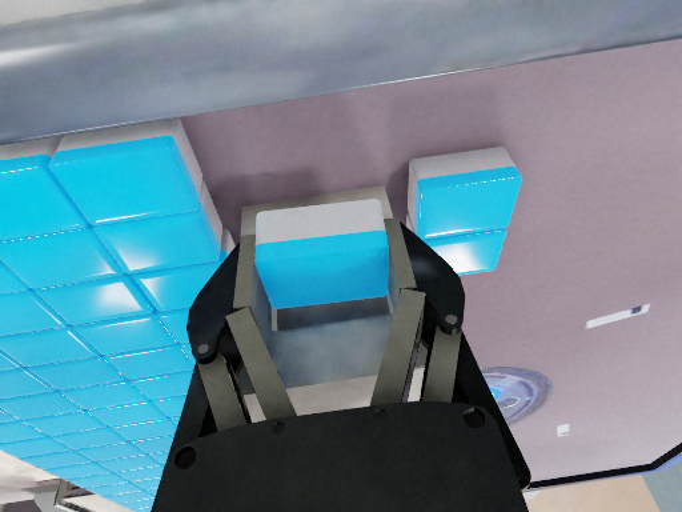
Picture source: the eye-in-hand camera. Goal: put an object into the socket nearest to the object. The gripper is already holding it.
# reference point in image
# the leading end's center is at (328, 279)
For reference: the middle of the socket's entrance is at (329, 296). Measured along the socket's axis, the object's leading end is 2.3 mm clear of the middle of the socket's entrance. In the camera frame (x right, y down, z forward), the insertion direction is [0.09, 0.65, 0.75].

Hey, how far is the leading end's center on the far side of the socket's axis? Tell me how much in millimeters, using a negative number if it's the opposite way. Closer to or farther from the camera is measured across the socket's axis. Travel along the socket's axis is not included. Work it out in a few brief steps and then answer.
Leading end at (328, 279), socket at (329, 296)
Gap along the axis ≈ 2.3 mm
Pushed straight in, it lands at (328, 282)
Its miss has a component of 13.9 px to the far side
Scale that way ≈ 1.75 px/mm
Offset = 13.9 / 1.75 = 7.9 mm
Final answer: +7.9

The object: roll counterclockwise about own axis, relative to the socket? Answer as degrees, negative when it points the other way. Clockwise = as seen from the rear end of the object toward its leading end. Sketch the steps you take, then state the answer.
Across its leading end, its midline runs from (272, 285) to (383, 273)
Matched to the socket, that would run from (272, 286) to (382, 271)
So it's rolled about 2° clockwise
Final answer: -2

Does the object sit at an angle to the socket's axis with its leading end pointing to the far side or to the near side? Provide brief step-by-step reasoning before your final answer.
If it were straight, the object would be seen about 38° from end-on
It's seen about 34° from end-on
Its rear end leans 38 - 34 = 4° to the near side, so its leading end points to the far side
Final answer: far side

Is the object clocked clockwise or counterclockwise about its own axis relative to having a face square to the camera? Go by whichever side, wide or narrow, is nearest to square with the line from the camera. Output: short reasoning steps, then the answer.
Across its leading end, its midline runs from (272, 285) to (383, 273)
Square to the camera, that would run from (273, 288) to (382, 270)
So it's rolled about 4° clockwise
Final answer: clockwise
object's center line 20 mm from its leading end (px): (323, 252)
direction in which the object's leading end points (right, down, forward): [0.07, 0.60, 0.80]
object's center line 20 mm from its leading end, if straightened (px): (322, 250)
